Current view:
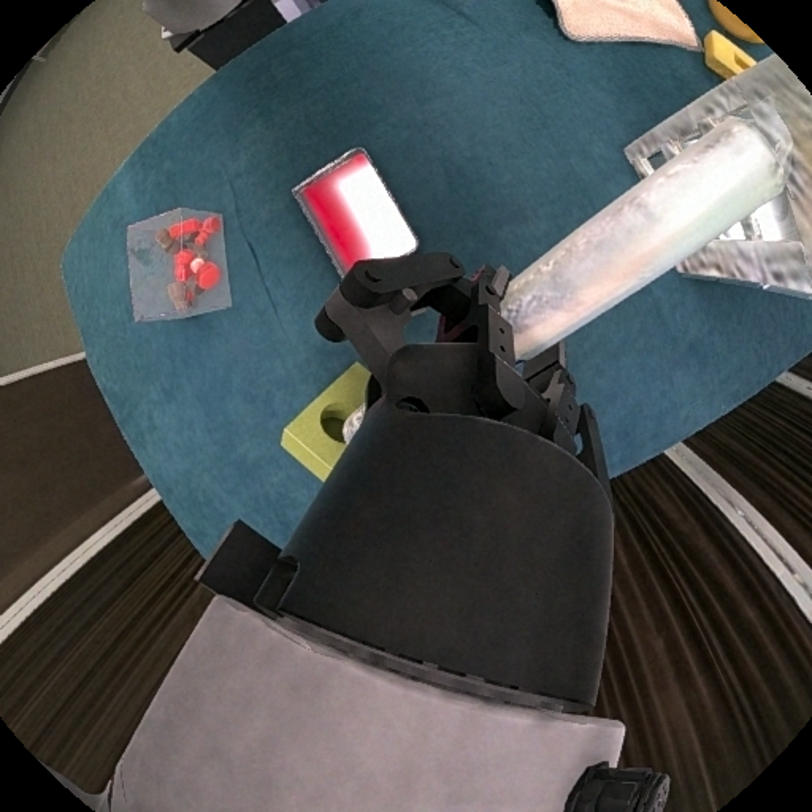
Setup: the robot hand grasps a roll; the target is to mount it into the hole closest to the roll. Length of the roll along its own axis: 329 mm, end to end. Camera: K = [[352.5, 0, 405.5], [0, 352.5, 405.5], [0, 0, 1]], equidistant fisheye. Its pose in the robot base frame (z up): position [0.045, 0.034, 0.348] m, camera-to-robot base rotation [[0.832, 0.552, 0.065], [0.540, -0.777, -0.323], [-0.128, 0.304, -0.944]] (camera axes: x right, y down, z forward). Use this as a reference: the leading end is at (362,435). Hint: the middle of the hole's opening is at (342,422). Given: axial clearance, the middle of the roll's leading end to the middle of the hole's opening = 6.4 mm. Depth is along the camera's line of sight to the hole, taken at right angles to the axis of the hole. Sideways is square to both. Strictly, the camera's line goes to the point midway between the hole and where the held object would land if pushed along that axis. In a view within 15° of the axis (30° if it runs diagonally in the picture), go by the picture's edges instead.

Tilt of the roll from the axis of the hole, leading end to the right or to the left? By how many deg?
12° left
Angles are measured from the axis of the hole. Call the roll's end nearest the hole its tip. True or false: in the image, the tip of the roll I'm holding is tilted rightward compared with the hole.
False
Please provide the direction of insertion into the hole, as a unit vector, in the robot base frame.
[0.00, -0.84, -0.54]
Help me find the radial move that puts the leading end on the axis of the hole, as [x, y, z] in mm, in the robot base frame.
[-19.0, 2.3, -3.6]
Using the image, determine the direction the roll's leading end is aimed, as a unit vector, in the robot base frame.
[-0.21, -0.86, -0.47]
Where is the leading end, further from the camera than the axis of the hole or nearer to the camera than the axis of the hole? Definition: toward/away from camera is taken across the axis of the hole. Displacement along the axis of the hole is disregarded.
nearer
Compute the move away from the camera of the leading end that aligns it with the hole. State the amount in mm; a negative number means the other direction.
5
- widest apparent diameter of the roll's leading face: 44 px
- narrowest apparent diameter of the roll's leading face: 35 px
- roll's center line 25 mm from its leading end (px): (378,423)
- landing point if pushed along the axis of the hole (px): (359,438)
